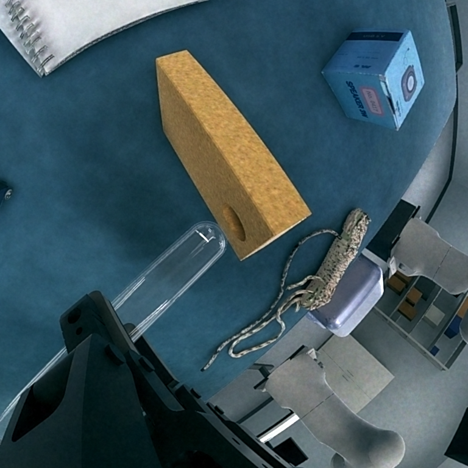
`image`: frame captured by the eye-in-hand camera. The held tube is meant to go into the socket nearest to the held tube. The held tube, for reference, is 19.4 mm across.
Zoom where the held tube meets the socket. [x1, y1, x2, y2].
[60, 170, 250, 360]
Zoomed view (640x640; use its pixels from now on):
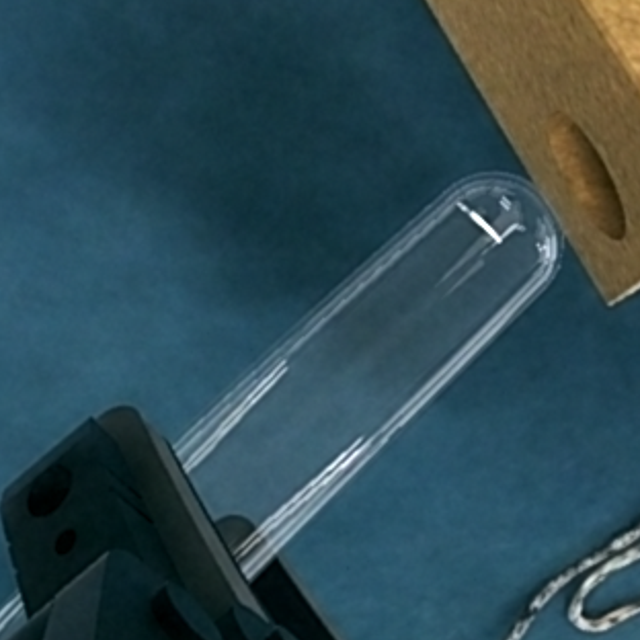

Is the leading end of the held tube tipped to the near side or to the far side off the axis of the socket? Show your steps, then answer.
If it were straight, the held tube would be seen about 77° from end-on
It's seen about 64° from end-on
Its rear end leans 77 - 64 = 13° to the near side, so its leading end points to the far side
=> Far side

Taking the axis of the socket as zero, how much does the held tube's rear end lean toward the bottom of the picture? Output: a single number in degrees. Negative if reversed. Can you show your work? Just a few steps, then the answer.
Leading end at (539, 198)
50 mm back along its center line: (280, 443)
If it were straight, that would be at (234, 367)
The difference has a component of 84.3 px toward the bottom of the picture
At about 7.57 px/mm, that's 84.3 / 7.57 = 11.1 mm
Its rear end leans asin(11.1 / 50) = 13° that way, so its leading end points toward the top of the picture
=> +13

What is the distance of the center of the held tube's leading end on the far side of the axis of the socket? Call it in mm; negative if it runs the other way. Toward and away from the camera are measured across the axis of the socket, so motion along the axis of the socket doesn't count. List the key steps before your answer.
Leading end at (539, 198), socket at (584, 175)
Gap along the axis ≈ 7.1 mm
Pushed straight in, it lands at (581, 176)
Its miss has a component of 3.5 px to the far side
Scale that way ≈ 1.94 px/mm
Offset = 3.5 / 1.94 = 1.8 mm
=> +1.8

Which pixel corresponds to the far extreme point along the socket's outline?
(567, 185)

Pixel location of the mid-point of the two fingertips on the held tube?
(159, 553)

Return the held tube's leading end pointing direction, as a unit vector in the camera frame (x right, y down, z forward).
[0.63, -0.62, 0.47]
